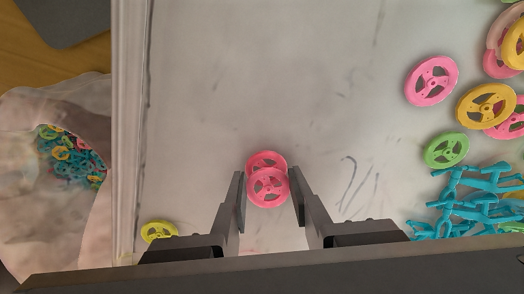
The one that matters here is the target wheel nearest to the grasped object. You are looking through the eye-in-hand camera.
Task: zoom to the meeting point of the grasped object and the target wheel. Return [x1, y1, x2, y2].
[220, 130, 320, 230]
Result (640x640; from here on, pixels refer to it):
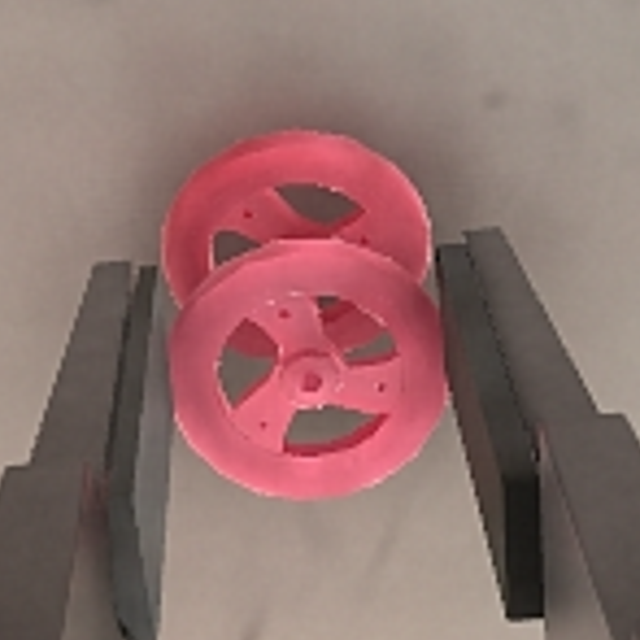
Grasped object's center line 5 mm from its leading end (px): (309, 383)
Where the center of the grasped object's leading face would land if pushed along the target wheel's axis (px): (303, 300)
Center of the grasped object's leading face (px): (307, 359)
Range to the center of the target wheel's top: 17.0 cm
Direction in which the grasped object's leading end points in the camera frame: [-0.02, -0.34, 0.94]
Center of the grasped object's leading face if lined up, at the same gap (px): (301, 321)
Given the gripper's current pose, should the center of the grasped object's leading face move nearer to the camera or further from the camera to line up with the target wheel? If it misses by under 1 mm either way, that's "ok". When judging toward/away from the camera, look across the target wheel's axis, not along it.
Nearer
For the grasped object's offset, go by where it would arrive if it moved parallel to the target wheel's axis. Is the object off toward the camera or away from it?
away
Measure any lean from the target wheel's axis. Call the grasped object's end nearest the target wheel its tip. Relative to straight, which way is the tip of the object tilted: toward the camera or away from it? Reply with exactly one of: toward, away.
away
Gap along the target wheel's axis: 10.7 mm
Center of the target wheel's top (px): (297, 263)
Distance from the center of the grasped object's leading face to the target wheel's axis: 5.2 mm
